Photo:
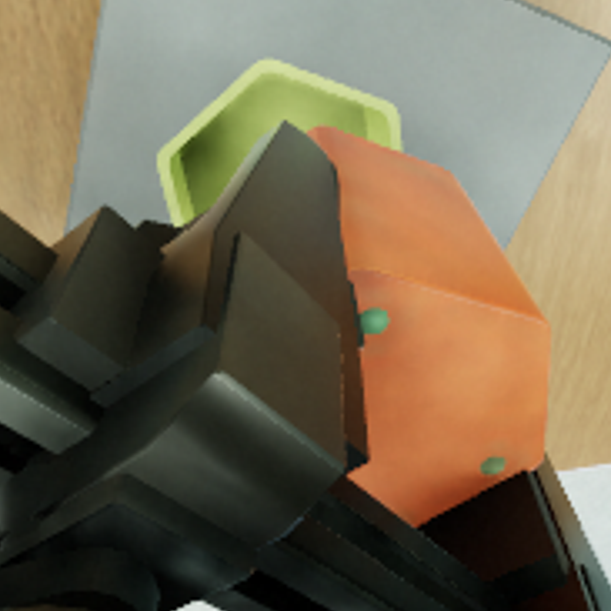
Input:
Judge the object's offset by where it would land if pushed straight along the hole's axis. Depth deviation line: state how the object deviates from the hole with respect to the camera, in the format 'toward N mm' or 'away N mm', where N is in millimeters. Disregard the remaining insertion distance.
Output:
away 1.2 mm

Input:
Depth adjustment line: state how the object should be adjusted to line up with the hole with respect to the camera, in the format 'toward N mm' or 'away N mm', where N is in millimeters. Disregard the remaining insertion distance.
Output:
toward 1.2 mm

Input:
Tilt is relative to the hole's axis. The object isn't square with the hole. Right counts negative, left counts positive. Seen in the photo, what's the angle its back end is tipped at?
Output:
4°

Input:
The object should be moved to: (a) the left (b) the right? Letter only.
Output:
a

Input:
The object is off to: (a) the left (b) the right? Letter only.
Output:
b

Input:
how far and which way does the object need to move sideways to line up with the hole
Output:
4.5 mm left

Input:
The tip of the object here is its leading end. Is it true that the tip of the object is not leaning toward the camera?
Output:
Yes

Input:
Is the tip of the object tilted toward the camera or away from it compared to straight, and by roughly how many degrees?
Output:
Away from the camera, 2°
